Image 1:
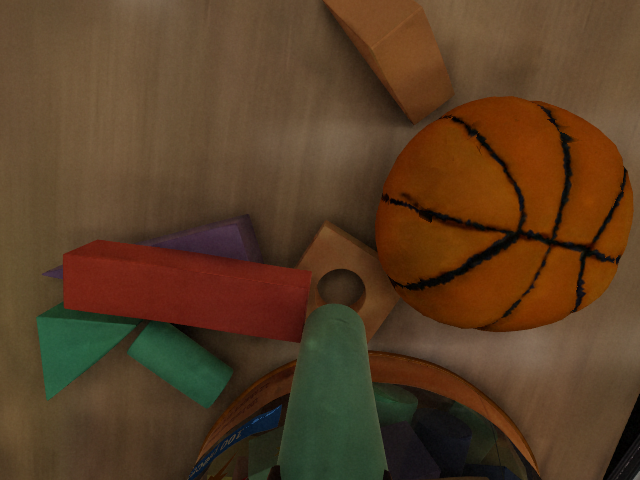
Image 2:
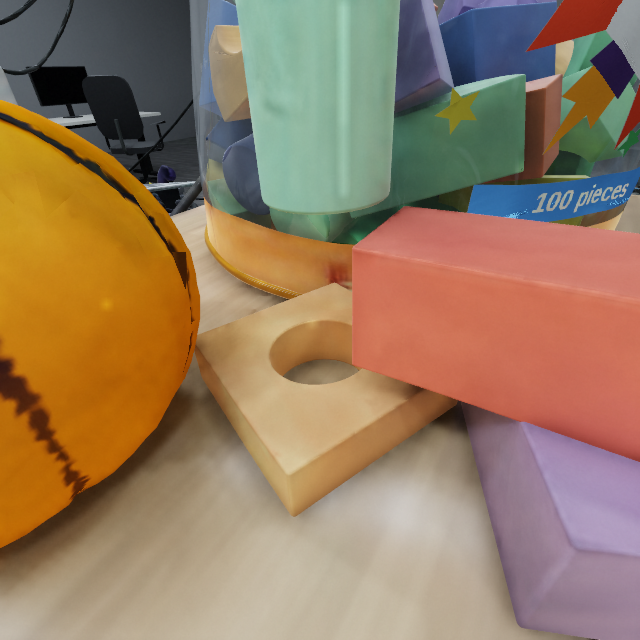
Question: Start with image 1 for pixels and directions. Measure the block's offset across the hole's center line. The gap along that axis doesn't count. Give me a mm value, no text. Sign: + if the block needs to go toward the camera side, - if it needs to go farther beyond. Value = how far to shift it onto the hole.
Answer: 2.3
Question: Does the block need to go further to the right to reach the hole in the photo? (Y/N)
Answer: Y
